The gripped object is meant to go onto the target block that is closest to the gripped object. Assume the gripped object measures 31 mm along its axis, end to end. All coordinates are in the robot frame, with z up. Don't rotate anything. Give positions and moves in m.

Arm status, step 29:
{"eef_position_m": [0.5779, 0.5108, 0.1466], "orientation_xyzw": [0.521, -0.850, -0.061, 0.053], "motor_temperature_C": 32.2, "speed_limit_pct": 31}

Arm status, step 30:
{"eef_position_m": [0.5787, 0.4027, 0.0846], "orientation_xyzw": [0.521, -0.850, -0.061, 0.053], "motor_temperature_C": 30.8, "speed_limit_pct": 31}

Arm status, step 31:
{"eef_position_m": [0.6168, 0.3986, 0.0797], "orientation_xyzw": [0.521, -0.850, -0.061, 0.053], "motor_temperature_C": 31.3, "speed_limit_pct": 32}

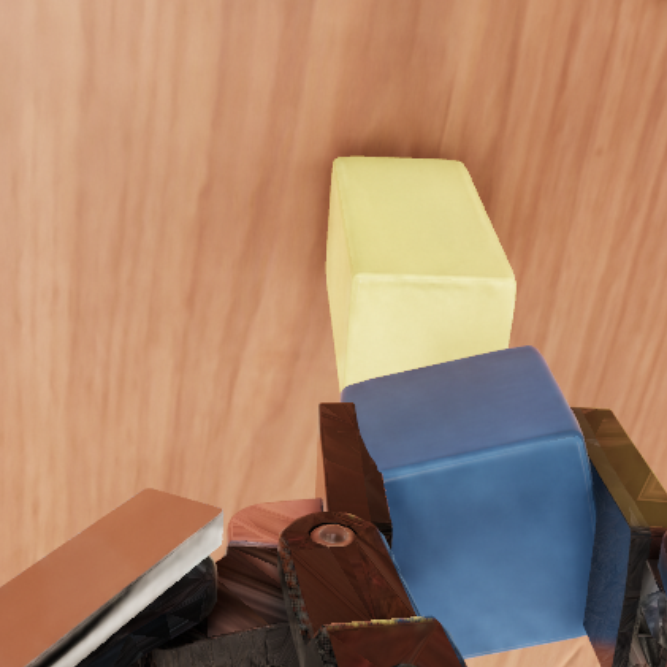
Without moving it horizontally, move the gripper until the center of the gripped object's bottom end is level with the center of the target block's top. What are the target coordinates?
[0.6168, 0.3986, 0.0456]
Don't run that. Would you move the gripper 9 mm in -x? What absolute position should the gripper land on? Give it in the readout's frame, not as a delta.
[0.6078, 0.3986, 0.0797]
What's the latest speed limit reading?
32%
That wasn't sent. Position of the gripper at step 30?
[0.5787, 0.4027, 0.0846]
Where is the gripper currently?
[0.6168, 0.3986, 0.0797]
